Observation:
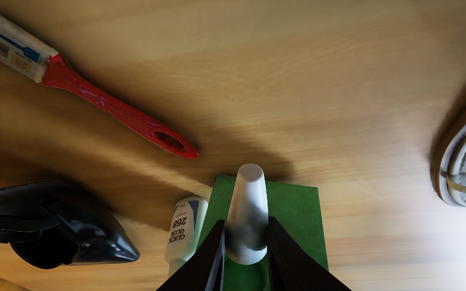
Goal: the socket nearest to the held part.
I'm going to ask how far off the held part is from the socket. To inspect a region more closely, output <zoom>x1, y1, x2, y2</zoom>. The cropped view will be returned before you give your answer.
<zoom>130, 91, 330, 291</zoom>
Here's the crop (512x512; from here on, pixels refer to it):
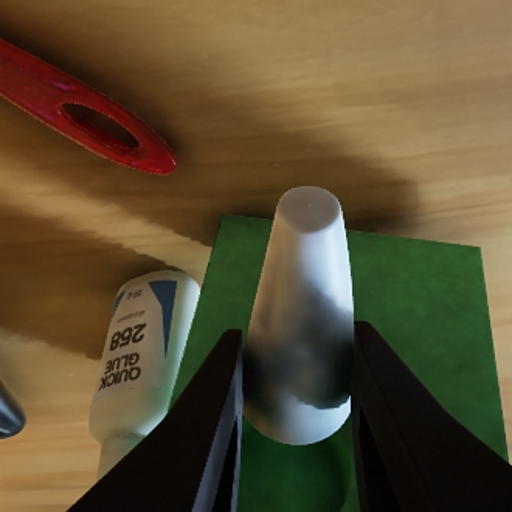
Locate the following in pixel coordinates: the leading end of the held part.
(294, 389)
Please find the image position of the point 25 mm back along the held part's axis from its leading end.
(299, 325)
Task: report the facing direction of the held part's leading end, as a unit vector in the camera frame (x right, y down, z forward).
[0.00, 0.73, 0.68]
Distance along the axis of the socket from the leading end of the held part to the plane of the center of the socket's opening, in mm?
26.4 mm
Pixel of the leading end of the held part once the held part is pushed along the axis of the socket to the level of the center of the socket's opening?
(290, 440)
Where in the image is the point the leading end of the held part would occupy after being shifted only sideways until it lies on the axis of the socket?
(290, 417)
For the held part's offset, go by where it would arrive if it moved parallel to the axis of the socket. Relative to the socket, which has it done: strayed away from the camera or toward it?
away
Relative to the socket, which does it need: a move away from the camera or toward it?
toward
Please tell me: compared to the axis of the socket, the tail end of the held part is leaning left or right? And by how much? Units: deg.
0 deg
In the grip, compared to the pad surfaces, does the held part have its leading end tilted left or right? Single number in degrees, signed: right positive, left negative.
-1
